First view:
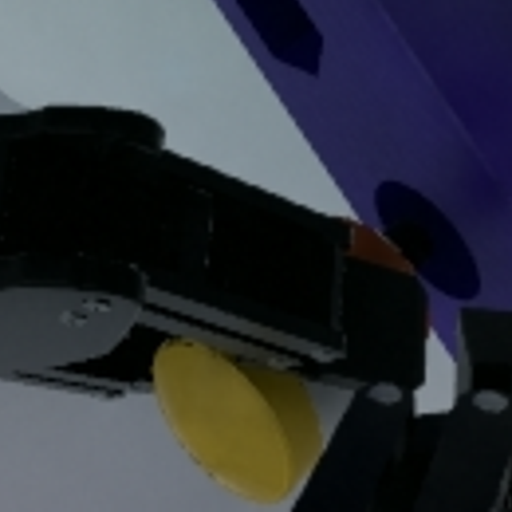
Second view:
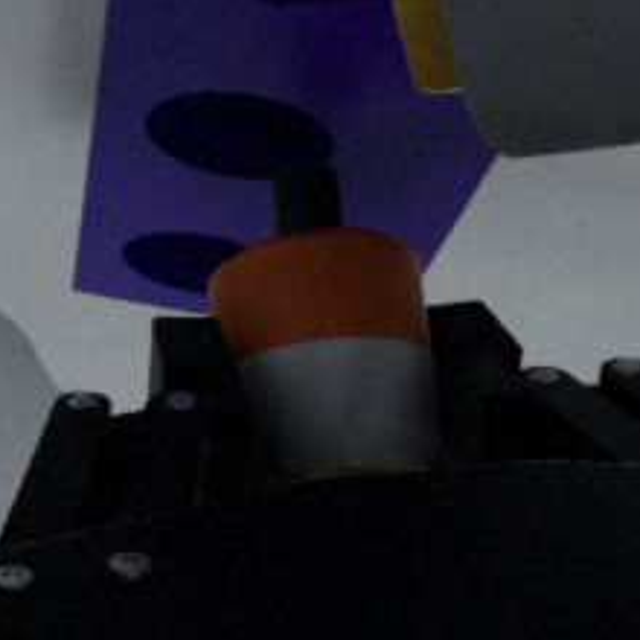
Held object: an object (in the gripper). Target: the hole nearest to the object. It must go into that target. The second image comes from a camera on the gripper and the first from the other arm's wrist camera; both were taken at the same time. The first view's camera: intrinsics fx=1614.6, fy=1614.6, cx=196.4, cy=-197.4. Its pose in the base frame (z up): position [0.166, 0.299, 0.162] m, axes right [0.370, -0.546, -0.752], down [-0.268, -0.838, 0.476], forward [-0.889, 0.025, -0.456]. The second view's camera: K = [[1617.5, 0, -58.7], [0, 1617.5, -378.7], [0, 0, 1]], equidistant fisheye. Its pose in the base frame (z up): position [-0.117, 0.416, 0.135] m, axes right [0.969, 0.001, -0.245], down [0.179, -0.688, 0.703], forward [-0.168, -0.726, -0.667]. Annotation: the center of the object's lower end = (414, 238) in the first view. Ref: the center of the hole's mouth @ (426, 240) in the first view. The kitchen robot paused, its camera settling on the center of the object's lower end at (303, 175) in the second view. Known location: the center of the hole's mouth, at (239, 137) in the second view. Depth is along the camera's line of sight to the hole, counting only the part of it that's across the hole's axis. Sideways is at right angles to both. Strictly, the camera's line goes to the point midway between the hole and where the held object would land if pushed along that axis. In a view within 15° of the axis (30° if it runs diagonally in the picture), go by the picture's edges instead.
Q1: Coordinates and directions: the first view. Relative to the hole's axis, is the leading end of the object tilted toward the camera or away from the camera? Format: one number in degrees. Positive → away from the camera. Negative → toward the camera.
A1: 13
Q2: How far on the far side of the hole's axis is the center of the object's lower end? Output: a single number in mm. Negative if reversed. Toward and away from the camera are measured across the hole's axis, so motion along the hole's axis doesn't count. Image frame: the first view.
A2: -9.8
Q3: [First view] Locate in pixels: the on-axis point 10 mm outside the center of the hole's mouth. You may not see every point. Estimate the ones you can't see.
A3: (387, 274)
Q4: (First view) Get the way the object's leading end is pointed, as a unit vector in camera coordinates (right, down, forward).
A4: [0.67, -0.38, 0.64]
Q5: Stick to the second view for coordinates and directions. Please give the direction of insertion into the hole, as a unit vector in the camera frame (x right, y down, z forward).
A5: [0.25, -0.70, 0.67]
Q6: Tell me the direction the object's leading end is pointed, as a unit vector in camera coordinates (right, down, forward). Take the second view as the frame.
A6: [0.02, -0.70, 0.71]
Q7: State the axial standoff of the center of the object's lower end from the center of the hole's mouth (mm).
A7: 5.9 mm
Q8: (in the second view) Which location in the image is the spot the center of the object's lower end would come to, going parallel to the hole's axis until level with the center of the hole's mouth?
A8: (309, 135)
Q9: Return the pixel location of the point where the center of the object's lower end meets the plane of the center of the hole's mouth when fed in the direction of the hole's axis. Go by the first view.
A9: (437, 218)
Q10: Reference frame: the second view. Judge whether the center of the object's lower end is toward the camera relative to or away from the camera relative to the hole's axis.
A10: Toward
